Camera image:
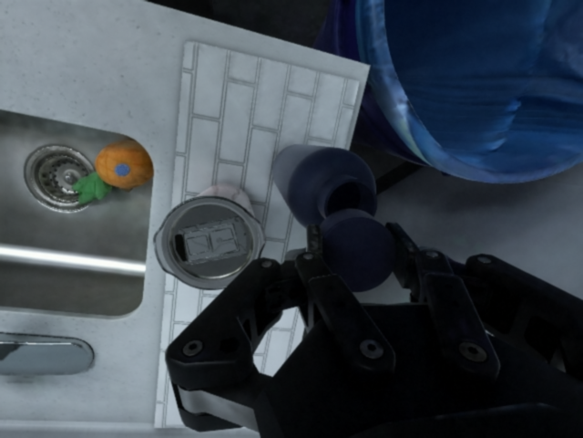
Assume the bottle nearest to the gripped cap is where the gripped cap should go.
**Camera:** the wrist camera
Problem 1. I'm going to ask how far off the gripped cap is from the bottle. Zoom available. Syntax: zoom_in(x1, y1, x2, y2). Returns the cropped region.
zoom_in(250, 130, 440, 320)
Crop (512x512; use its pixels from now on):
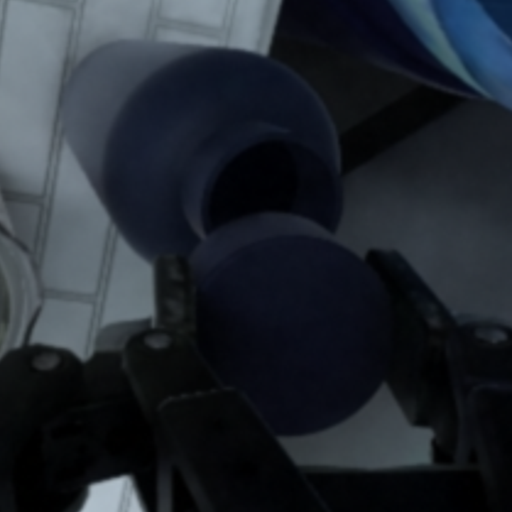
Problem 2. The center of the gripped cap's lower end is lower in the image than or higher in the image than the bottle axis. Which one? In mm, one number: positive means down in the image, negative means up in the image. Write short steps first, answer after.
Leading end at (266, 300), bottle at (273, 205)
Gap along the axis ≈ 14.5 mm
Pushed straight on, it lands at (247, 280)
Its miss has a component of 73.8 px down in the image
Scale that way ≈ 3.88 px/mm
Offset = 73.8 / 3.88 = 19.0 mm
Answer: 19.0
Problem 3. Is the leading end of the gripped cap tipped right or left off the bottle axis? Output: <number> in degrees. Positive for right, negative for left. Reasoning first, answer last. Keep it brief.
Leading end at (266, 300)
20 mm back along its center line: (283, 328)
If it were straight, that would be at (298, 333)
The difference has a component of 15.5 px left
At about 4.62 px/mm, that's 15.5 / 4.62 = 3.4 mm
Its rear end leans asin(3.4 / 20) = 10° that way, so its leading end points right
Answer: 10
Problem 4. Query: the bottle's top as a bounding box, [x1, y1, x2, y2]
[200, 131, 344, 275]
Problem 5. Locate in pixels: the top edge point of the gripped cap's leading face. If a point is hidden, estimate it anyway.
(270, 210)
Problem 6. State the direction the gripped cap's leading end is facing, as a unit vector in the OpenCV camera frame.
[0.03, -0.21, 0.98]
